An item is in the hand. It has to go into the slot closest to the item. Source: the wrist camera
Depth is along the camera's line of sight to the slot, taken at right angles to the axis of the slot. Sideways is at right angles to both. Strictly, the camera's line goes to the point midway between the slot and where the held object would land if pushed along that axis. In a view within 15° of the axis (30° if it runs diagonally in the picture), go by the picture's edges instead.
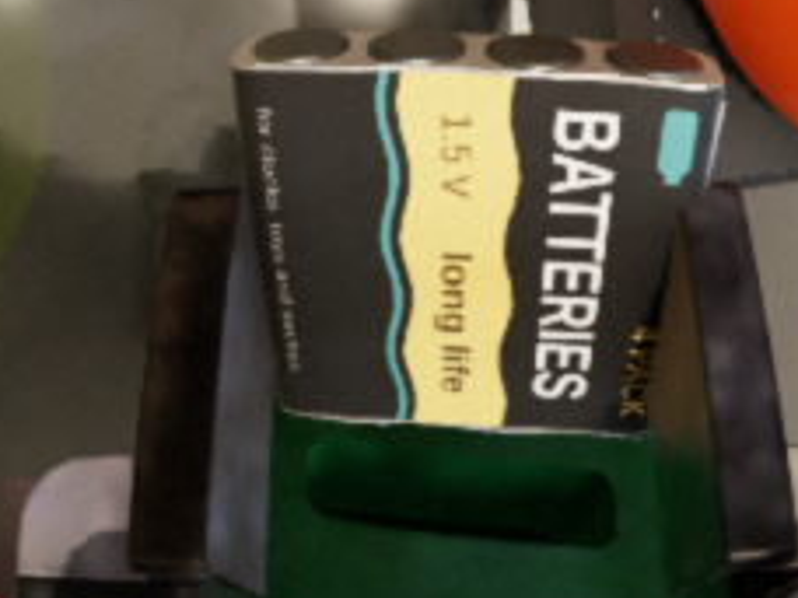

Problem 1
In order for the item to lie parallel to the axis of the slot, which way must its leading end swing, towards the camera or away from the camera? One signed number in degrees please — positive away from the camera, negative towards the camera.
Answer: 9

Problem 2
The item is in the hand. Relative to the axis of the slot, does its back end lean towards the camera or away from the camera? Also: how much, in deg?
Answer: away, 9 degrees

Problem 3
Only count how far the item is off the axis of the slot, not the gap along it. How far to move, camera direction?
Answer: 3 mm away from the camera.

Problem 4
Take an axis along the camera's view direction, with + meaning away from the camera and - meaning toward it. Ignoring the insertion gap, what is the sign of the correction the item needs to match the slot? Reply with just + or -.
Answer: +

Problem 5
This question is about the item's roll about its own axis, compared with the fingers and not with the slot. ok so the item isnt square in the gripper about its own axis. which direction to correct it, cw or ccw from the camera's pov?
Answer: ccw

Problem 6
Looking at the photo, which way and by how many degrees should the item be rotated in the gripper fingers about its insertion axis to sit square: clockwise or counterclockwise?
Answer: counterclockwise, 5°

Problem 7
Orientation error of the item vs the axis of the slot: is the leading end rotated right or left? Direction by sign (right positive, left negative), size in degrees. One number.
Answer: 20

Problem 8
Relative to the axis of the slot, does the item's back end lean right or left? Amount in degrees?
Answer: left, 20 degrees

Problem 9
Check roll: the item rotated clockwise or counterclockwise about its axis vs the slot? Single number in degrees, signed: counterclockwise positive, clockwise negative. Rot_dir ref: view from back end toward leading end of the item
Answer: -6

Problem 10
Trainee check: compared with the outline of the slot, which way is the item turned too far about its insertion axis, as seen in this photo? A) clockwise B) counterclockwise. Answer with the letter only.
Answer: A
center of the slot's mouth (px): [468, 494]
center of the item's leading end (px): [467, 400]
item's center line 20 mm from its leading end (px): [470, 257]
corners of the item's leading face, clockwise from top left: [293, 359], [651, 380], [661, 444], [271, 420]
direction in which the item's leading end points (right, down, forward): [-0.02, 0.79, 0.61]
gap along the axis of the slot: 25 mm
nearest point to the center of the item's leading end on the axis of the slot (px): [524, 408]
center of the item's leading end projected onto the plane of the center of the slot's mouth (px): [420, 489]
